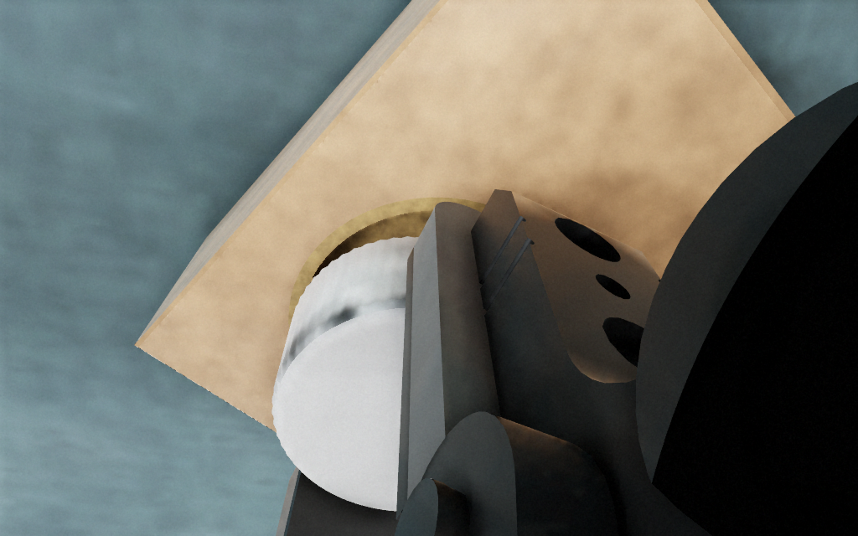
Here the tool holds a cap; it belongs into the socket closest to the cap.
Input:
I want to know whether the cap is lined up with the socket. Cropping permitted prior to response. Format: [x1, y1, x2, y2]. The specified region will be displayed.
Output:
[130, 46, 620, 536]
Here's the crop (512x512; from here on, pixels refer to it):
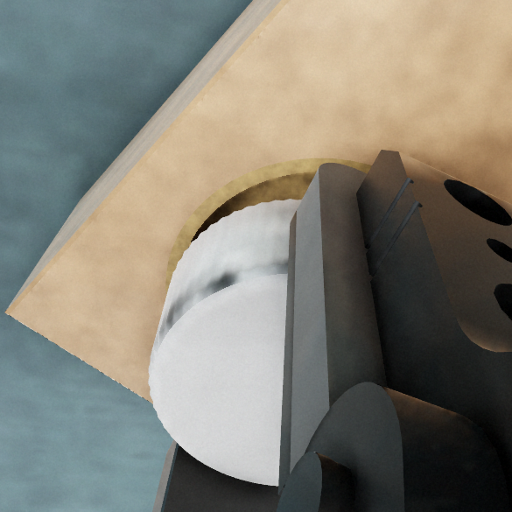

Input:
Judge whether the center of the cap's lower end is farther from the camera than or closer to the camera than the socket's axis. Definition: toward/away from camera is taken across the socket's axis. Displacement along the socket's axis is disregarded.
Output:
closer

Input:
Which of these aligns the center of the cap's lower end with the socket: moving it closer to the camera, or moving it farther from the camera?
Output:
farther

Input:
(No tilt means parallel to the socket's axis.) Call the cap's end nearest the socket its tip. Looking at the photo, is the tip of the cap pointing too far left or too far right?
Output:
It's pointing too far left.

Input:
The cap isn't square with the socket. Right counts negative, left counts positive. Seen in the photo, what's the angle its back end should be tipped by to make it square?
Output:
2°

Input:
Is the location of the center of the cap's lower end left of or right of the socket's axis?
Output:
left

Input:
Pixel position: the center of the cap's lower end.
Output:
(295, 304)

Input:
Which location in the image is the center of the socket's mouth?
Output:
(318, 298)

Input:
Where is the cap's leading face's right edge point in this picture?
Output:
(418, 301)

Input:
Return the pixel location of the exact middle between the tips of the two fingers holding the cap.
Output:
(320, 376)

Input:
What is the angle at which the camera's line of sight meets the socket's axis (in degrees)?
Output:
36 degrees

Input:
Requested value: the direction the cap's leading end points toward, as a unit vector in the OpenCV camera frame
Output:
[-0.04, -0.51, 0.86]

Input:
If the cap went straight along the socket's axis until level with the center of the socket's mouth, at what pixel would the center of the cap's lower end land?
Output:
(295, 285)

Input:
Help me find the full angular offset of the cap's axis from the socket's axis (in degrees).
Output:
2 degrees
